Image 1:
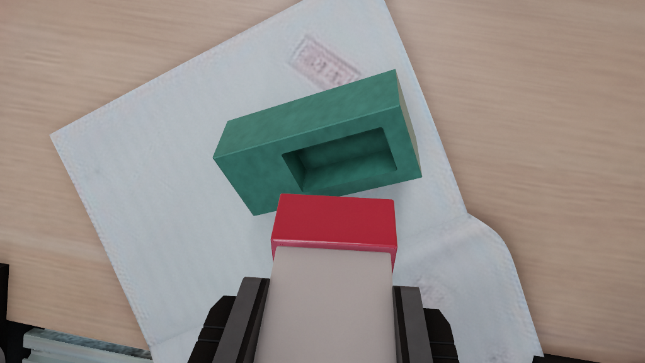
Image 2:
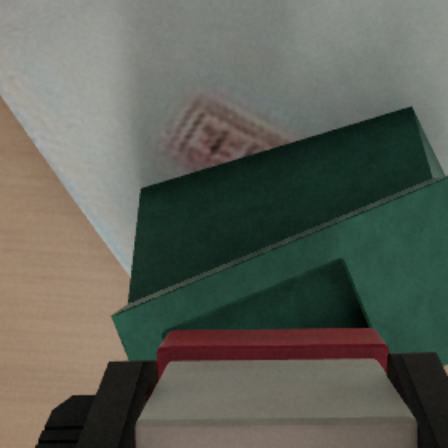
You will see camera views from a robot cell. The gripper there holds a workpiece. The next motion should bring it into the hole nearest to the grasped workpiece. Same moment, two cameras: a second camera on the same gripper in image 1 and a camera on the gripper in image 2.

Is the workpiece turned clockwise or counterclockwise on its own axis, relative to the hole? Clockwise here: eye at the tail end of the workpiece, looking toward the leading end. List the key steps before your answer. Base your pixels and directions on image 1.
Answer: Across its leading end, its midline runs from [281, 211] to [391, 217]
Matched to the hole, that would run from [286, 225] to [389, 203]
So it's rolled about 22° clockwise
So: clockwise
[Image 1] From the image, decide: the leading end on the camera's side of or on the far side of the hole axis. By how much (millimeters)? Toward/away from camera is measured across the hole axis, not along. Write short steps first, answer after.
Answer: Leading end at [336, 214], hole at [339, 162]
Gap along the axis ≈ 31.1 mm
Pushed straight in, it lands at [339, 157]
Its miss has a component of 4.5 px towards the camera
Scale that way ≈ 1.93 px/mm
Offset = 4.5 / 1.93 = 2.3 mm
So: camera's side, 2.3 mm
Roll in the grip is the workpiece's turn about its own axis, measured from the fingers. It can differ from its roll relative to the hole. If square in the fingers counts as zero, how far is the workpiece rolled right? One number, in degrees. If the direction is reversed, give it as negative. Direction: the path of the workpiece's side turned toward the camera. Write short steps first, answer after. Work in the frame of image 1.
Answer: Across its leading end, its midline runs from [281, 211] to [391, 217]
Square in the fingers, that would run from [281, 212] to [391, 217]
So it's rolled about 1° right
So: 1
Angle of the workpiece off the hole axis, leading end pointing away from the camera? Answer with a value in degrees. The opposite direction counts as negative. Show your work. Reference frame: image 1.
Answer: If it were straight, the workpiece would be seen about 47° from end-on
It's seen about 46° from end-on
Its tail end leans 47 - 46 = 1° towards the camera, so its leading end points away from the camera
So: 1
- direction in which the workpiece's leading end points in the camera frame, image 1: [0.07, -0.66, 0.75]
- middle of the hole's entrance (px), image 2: [271, 344]
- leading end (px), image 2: [272, 379]
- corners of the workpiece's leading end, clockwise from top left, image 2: [168, 329], [375, 327], [377, 429], [169, 431]
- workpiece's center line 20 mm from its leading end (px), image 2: [273, 402]
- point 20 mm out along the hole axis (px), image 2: [271, 357]
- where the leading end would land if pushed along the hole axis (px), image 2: [272, 355]
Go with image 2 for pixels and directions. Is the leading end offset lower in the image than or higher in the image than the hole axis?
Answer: lower
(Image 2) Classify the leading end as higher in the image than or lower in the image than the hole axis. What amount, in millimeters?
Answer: lower, 2.3 mm
